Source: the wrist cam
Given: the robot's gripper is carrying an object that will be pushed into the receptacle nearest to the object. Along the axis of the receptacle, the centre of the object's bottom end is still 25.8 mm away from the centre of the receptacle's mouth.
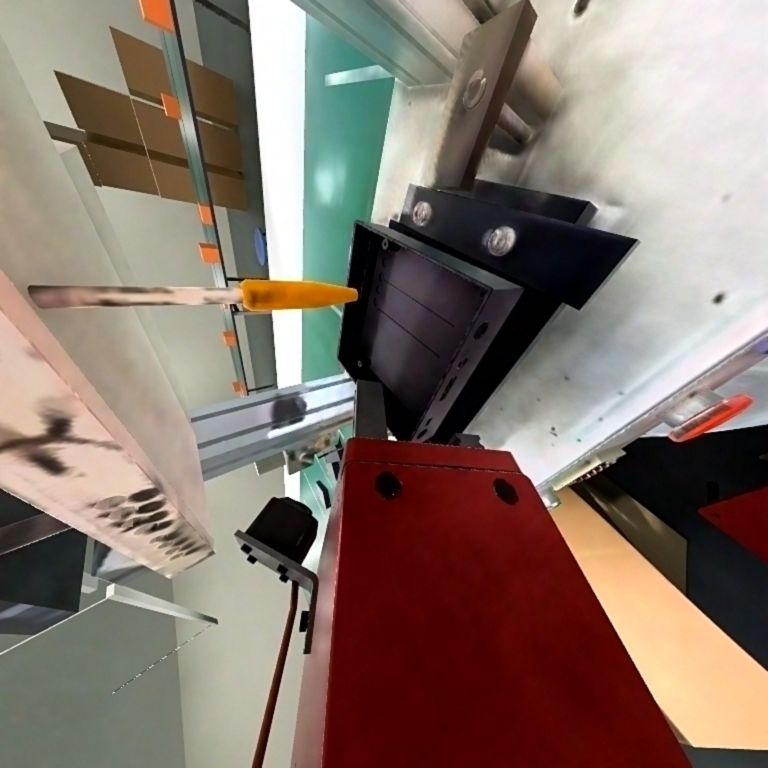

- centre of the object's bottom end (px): [408, 334]
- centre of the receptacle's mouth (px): [426, 330]
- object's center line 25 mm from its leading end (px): [381, 338]
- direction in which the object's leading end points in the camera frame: [0.78, -0.24, 0.58]
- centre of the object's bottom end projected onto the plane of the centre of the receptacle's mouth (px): [432, 330]
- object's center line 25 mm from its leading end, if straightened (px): [380, 338]
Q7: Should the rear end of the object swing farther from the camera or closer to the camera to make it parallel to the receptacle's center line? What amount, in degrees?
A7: farther, 1°
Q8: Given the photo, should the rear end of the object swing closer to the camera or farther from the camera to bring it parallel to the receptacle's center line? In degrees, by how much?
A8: farther, 1°
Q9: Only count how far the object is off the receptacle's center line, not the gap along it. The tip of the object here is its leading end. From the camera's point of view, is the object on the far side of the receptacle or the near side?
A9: The near side
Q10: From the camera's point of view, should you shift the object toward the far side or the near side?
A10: The far side
